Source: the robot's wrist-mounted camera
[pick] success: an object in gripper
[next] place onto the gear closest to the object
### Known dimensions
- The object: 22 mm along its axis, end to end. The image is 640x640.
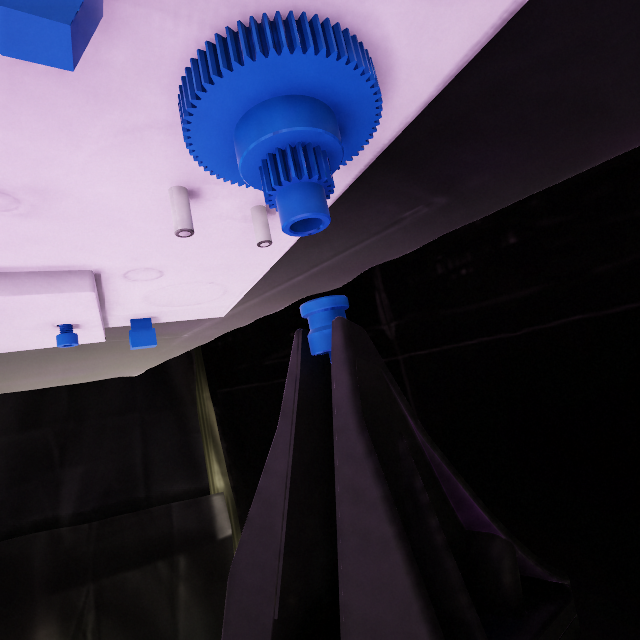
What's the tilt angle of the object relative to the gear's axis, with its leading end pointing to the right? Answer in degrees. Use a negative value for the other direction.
0

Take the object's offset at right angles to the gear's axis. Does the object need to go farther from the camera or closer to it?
Closer to the camera, by 1.7 mm.

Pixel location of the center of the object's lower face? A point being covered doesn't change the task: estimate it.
(323, 301)

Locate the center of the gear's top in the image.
(306, 226)

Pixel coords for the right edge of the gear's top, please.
(331, 221)

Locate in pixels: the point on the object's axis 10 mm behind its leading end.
(330, 334)

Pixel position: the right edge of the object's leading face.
(347, 296)

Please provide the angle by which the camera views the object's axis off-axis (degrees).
79°

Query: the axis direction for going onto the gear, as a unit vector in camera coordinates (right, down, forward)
[-0.20, -0.97, 0.16]

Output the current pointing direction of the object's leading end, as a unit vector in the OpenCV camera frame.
[-0.21, -0.97, 0.14]

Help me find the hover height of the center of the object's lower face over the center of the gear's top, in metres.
0.0234 m

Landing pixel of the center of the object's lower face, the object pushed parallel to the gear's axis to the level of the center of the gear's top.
(307, 228)
